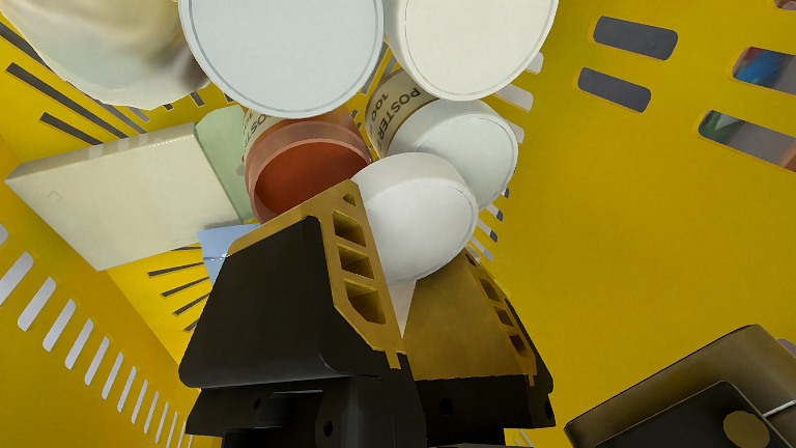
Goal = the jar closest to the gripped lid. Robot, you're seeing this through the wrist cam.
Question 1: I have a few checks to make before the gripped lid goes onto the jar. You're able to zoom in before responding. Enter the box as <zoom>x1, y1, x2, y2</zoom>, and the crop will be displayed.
<zoom>140, 0, 580, 440</zoom>
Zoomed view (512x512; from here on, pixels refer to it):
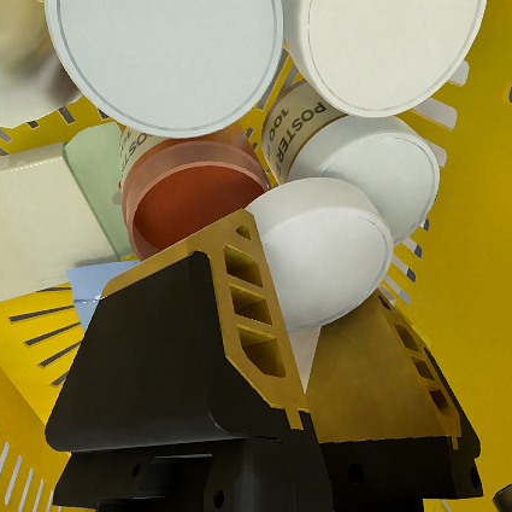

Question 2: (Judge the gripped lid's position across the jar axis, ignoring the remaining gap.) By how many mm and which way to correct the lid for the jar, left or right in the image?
26 mm left

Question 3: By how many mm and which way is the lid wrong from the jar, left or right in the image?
26 mm right

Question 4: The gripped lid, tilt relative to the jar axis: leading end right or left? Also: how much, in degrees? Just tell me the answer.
left, 1 deg

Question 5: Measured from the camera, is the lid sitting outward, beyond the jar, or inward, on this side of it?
Outward

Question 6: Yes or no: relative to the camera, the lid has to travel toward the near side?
Yes

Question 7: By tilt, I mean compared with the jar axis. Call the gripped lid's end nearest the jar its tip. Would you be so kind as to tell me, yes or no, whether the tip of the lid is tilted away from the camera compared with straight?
No

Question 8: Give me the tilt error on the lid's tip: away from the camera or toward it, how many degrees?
Toward the camera, 3°
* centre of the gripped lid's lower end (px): (299, 246)
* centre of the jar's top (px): (206, 228)
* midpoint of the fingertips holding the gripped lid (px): (299, 251)
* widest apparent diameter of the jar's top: 152 px
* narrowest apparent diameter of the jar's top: 121 px
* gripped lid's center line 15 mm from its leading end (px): (315, 278)
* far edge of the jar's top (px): (230, 276)
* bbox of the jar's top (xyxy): [127, 160, 277, 283]

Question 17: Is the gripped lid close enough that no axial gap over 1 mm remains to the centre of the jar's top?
no
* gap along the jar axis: 12 mm
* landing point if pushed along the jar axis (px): (289, 226)
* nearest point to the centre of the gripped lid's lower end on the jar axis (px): (212, 250)
